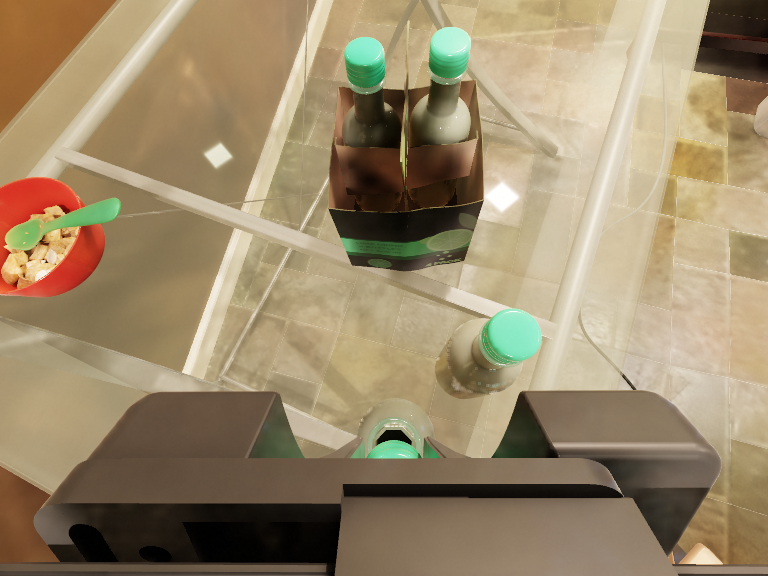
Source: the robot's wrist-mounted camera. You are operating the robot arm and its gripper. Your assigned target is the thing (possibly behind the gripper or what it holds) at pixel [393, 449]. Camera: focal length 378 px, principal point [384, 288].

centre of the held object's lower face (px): [394, 473]
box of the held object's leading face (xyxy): [362, 440, 425, 507]
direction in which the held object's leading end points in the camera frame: [0.01, 0.18, 0.98]
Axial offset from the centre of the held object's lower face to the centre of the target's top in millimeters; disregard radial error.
Can't tell exactly when looking along the axis: roughly 8 to 27 mm. A look from the side would settle it.
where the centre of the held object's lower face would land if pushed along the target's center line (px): [394, 469]
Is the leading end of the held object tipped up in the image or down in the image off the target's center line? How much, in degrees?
Can't tell exactly from this view: somewhere between 27.0 degrees up and 18.0 degrees down. I'd look again from closer, or from another side.
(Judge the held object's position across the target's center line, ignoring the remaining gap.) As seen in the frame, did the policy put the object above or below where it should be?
Below
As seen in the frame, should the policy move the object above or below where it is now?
Above
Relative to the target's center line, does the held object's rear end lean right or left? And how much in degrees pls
Can't tell exactly from this view: probably between 28.0 degrees left and 17.0 degrees right. A closer look or another angle would help.
